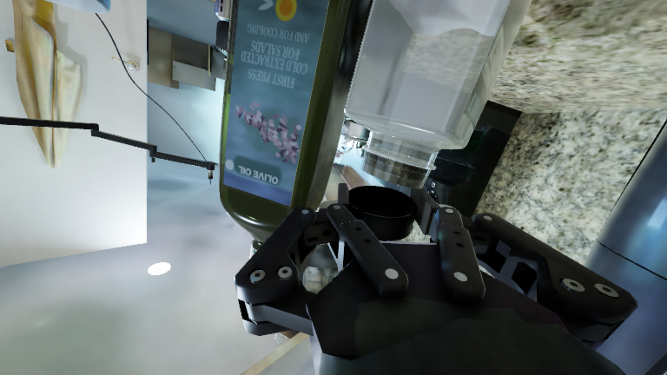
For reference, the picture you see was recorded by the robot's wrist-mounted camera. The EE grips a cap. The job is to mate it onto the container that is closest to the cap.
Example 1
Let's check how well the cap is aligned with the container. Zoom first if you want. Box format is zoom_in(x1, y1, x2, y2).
zoom_in(330, 150, 470, 290)
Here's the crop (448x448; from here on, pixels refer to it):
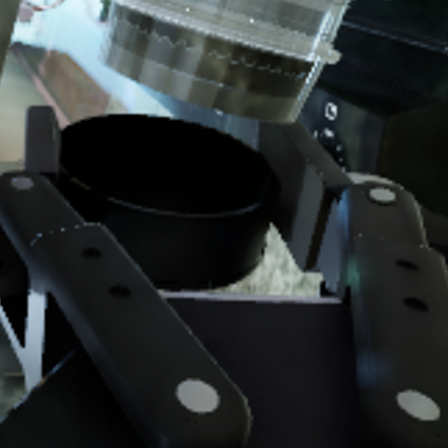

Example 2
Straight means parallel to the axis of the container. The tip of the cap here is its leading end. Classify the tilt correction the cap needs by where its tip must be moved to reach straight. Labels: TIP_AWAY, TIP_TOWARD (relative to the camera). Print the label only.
TIP_AWAY

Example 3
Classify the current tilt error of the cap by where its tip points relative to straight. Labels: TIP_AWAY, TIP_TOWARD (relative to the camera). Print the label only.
TIP_TOWARD

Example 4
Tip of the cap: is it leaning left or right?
Left.

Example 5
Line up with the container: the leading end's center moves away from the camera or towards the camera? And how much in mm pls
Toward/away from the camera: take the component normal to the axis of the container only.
Unclear from this view: probably between 3 mm towards and 16 mm away. A closer look or another angle would help.

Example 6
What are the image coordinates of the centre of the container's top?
x=193, y=86

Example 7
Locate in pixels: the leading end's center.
x=162, y=157

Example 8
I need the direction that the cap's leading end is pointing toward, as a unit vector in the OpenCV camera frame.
[0.06, -0.92, -0.40]

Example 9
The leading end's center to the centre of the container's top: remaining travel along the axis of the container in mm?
17 mm

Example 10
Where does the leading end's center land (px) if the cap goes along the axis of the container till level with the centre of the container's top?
x=184, y=89

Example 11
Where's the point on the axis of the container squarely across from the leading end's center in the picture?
x=171, y=152

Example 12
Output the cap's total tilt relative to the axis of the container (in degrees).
13°
